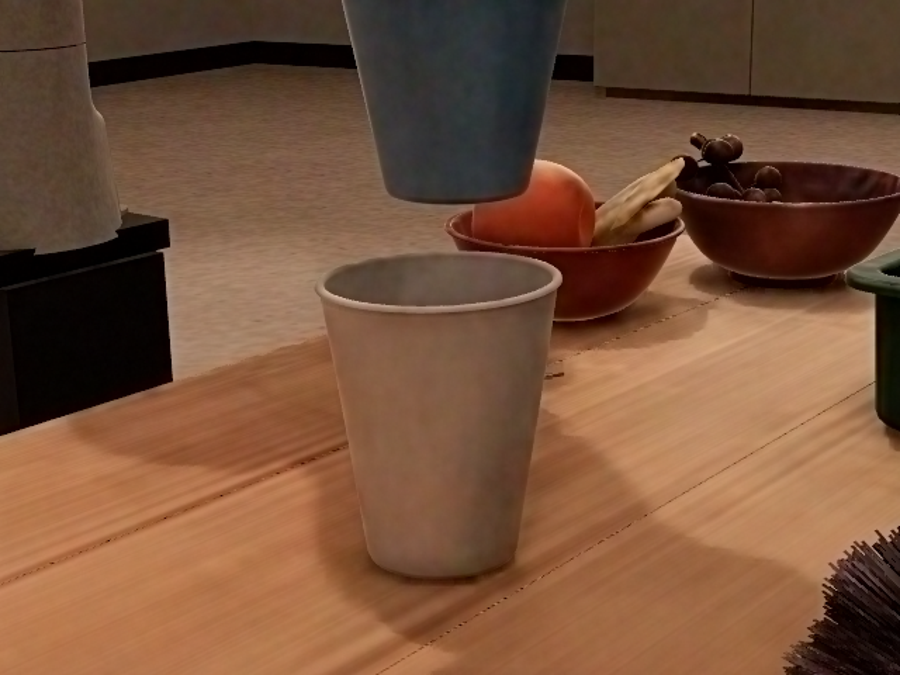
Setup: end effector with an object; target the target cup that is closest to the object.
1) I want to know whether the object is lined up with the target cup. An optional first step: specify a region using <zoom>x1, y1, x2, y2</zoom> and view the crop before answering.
<zoom>270, 0, 780, 510</zoom>
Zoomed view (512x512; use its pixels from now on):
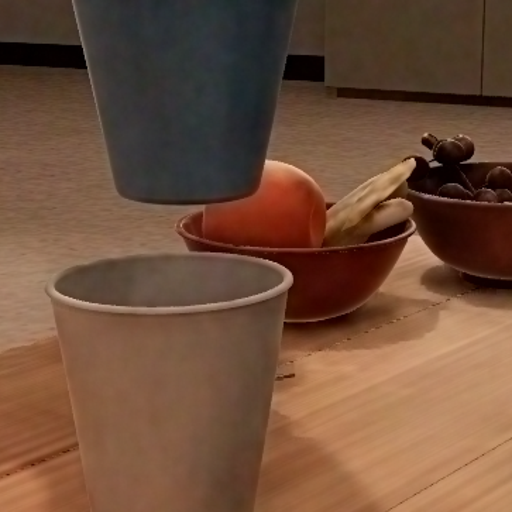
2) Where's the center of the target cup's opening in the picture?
[169, 278]
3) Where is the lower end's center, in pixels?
[187, 194]
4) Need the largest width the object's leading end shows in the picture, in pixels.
141
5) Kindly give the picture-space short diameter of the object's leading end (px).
25
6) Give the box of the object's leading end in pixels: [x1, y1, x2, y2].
[117, 182, 258, 206]
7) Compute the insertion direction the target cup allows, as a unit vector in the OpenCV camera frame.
[0.02, 0.96, 0.28]
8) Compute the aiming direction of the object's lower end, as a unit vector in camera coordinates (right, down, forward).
[0.02, 0.96, 0.27]
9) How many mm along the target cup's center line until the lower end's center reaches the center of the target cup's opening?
34 mm
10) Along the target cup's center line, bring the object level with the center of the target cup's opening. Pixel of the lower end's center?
[189, 286]
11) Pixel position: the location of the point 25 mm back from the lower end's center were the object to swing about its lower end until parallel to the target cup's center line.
[186, 124]
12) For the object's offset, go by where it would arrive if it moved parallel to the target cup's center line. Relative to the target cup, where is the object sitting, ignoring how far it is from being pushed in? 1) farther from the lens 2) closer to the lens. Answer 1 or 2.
2
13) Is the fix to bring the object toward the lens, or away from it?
Away from the lens, 12 mm.
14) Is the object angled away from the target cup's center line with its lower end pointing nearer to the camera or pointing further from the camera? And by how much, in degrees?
1 degree nearer
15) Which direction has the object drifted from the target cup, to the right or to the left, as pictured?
It has drifted to the right.
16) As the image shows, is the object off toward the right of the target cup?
Yes
